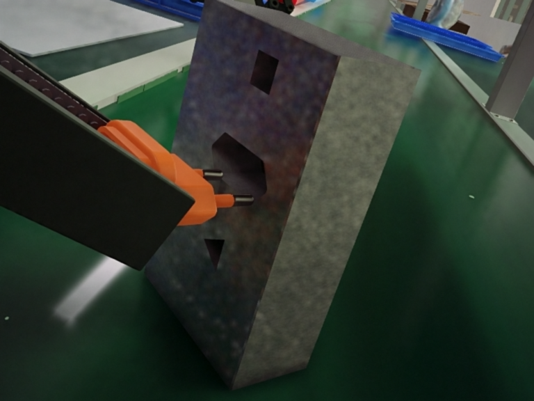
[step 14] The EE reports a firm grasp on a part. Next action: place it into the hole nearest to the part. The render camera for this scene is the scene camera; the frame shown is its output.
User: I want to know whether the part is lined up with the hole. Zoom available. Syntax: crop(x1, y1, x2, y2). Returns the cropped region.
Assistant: crop(140, 130, 310, 300)
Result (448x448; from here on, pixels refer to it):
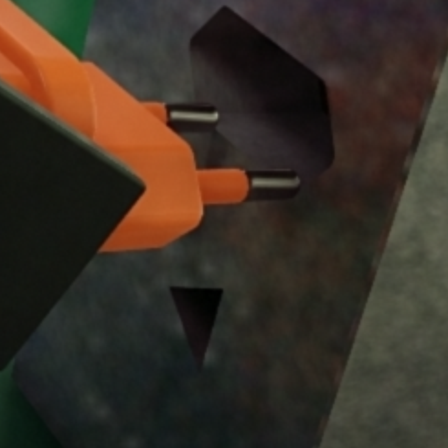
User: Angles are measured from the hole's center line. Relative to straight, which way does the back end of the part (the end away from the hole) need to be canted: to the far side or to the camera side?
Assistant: Far side
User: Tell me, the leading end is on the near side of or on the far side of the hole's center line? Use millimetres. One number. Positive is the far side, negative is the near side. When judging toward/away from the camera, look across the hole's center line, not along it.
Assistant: -0.6
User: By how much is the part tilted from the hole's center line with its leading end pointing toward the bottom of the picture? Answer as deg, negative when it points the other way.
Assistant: 0.3
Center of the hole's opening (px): (257, 97)
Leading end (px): (252, 149)
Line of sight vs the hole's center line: 54.4 degrees
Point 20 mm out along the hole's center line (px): (120, 97)
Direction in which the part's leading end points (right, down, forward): [0.72, -0.03, 0.69]
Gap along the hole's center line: 1.3 mm
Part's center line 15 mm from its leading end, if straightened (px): (150, 152)
